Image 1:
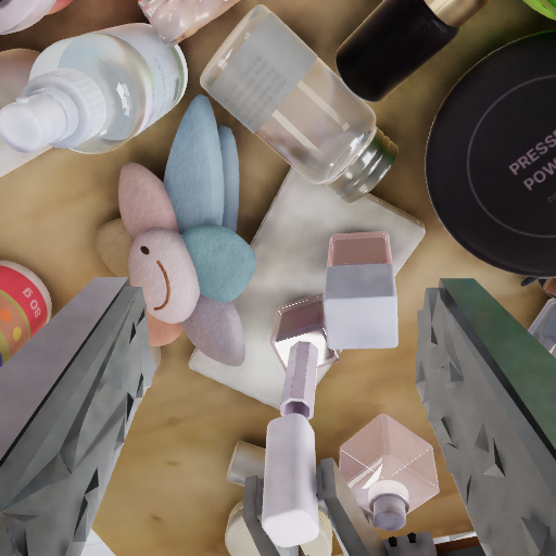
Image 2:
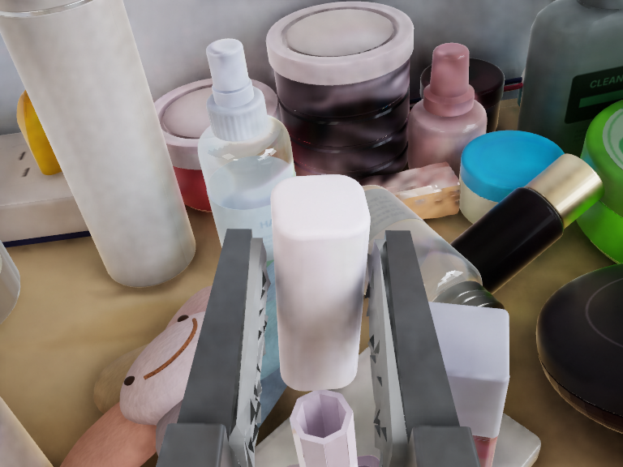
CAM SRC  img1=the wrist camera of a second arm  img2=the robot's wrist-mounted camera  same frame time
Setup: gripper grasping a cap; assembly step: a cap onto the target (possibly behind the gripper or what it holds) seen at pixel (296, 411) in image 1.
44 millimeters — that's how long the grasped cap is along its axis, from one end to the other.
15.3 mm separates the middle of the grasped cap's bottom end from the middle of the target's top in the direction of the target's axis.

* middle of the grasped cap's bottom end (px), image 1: (290, 430)
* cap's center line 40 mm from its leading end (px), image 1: (290, 520)
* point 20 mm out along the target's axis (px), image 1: (291, 447)
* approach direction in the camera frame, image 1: [0.12, -0.48, 0.87]
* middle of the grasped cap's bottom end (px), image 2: (317, 358)
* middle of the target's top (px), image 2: (321, 415)
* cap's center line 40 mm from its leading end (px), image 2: (319, 217)
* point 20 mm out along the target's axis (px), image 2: (312, 361)
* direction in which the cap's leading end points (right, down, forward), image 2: [0.00, 0.74, 0.68]
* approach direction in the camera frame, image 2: [0.10, 0.74, 0.66]
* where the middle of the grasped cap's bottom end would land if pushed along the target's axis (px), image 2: (323, 399)
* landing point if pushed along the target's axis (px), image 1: (294, 403)

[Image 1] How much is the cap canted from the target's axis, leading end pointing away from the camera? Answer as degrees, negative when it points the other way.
1.4

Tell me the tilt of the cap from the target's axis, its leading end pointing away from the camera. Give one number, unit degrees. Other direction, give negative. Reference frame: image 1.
1.4

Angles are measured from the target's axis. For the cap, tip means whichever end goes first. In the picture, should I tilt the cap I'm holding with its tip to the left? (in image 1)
No

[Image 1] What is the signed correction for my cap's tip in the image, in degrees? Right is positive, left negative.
5.7°

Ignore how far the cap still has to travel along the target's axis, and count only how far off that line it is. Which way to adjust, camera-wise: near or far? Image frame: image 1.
Far.

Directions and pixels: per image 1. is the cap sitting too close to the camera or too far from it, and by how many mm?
too close to the camera, 4.0 mm
